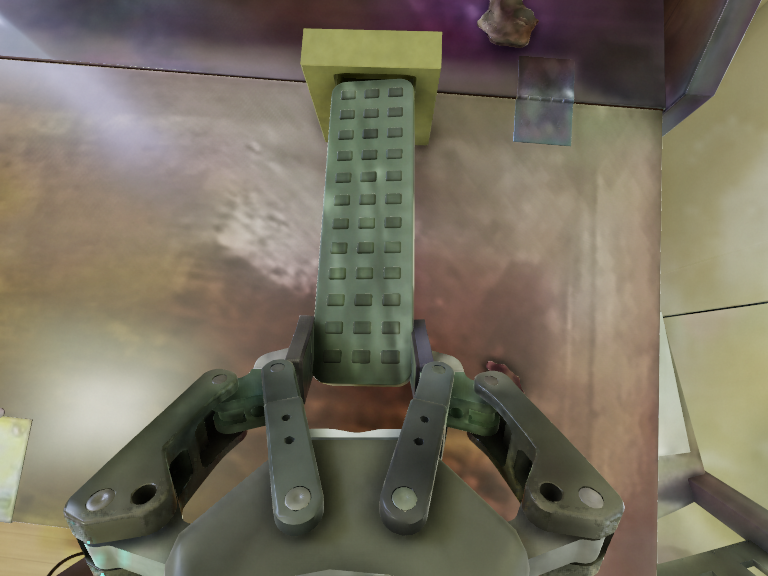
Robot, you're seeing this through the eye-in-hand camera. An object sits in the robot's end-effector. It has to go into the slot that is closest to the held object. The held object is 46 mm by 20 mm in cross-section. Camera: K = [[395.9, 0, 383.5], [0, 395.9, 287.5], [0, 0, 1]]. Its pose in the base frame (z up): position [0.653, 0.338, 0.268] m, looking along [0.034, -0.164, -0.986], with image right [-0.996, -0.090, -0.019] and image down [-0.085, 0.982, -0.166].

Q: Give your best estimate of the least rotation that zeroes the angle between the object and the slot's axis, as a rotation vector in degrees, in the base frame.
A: [-7, 0, -1]
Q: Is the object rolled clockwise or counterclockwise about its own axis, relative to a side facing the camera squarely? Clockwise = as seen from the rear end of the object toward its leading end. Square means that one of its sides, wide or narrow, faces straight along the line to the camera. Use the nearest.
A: Counterclockwise
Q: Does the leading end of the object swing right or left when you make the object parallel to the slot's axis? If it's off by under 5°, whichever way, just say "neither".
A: neither
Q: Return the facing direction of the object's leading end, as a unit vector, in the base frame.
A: [0.07, -0.99, -0.13]
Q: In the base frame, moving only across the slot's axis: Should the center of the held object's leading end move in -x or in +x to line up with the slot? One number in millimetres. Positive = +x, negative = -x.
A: -0.4
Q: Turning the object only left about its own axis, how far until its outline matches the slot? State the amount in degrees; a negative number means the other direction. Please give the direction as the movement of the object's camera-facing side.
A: -5
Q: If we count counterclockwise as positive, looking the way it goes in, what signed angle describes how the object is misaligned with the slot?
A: 5°
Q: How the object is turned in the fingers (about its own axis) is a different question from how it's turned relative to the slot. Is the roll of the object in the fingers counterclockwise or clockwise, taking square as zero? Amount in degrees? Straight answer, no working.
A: Counterclockwise, 8°
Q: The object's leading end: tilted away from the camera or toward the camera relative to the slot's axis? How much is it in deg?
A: Away, 8°
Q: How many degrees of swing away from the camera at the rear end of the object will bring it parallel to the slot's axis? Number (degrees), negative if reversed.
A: 8
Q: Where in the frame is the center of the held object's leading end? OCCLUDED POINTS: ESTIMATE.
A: (374, 91)
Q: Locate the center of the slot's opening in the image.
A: (375, 86)
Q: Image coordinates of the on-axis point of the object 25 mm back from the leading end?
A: (373, 127)
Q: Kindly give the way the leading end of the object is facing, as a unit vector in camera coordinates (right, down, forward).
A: [0.02, -0.96, 0.29]
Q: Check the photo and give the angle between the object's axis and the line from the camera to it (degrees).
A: 47°
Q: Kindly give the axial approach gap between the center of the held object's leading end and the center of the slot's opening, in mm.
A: 3.1 mm
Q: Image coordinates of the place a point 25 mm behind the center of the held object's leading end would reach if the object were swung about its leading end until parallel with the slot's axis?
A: (372, 131)
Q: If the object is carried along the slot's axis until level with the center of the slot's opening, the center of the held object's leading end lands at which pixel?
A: (374, 86)
